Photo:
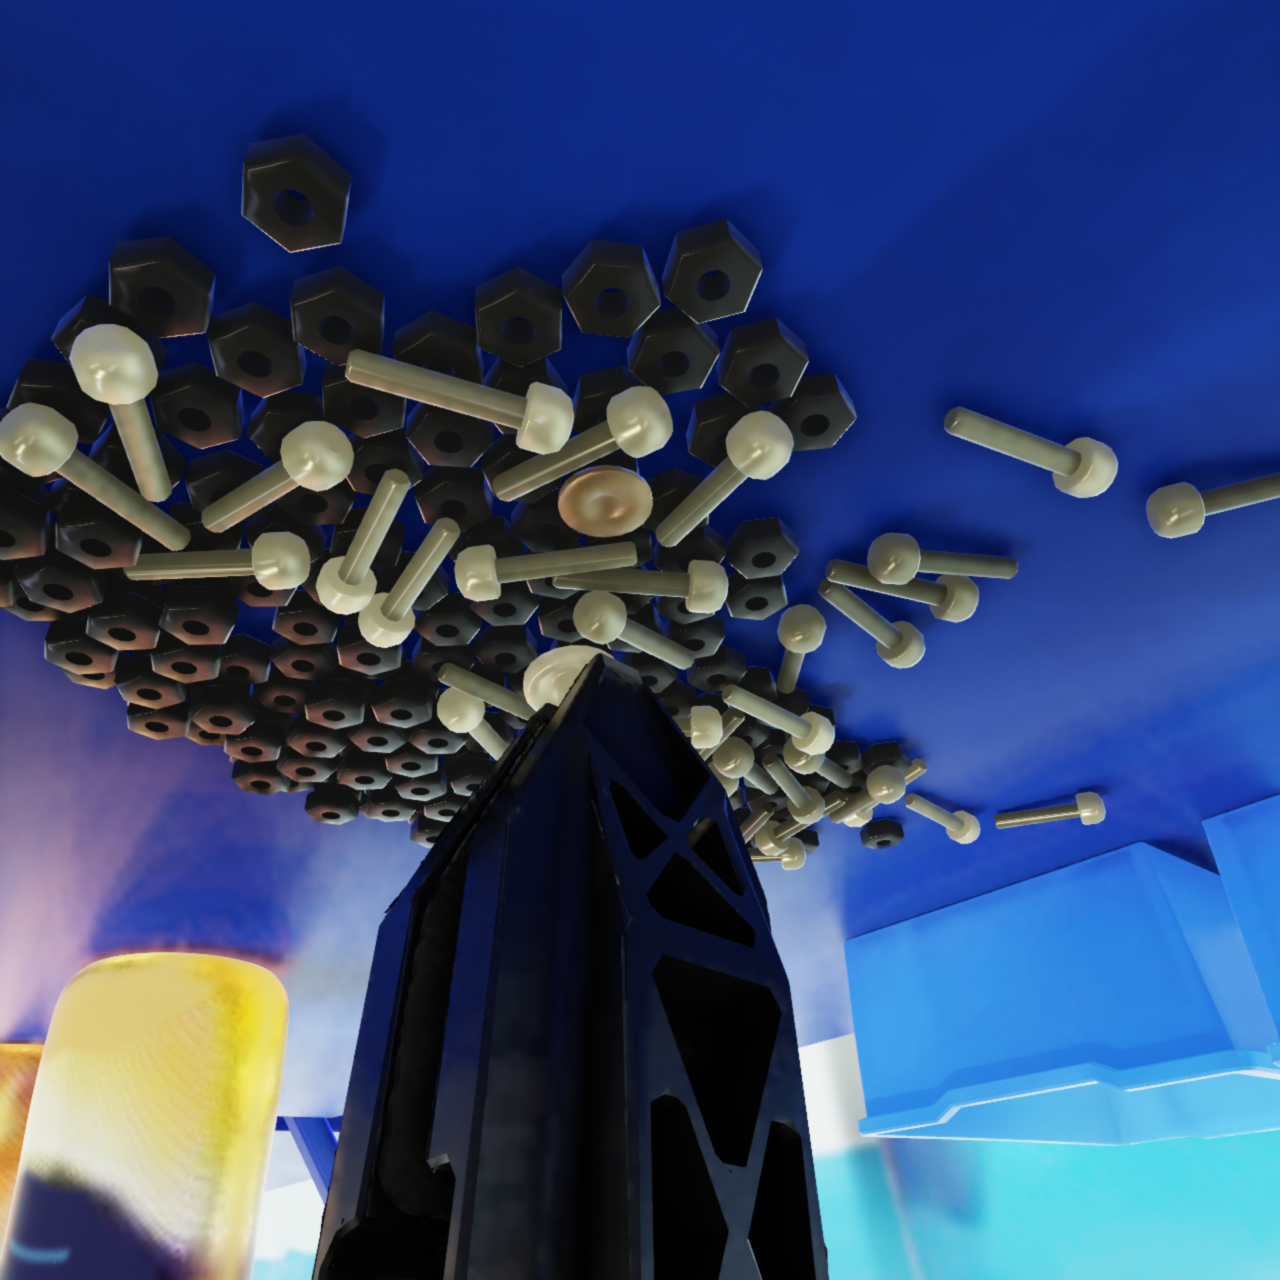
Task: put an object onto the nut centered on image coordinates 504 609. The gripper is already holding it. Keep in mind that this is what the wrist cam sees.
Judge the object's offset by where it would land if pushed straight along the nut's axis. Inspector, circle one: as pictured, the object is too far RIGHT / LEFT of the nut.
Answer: Right

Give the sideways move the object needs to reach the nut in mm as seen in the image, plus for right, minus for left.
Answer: -8 mm

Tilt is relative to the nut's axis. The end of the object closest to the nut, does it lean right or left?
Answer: It leans left.

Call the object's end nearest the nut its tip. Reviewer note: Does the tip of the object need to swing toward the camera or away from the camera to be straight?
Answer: The tip needs to swing 8.2° toward the camera.

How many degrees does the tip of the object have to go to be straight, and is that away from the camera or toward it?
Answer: 8.2°, toward the camera

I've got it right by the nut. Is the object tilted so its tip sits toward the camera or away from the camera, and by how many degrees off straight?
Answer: Tip away from the camera, 8.2°
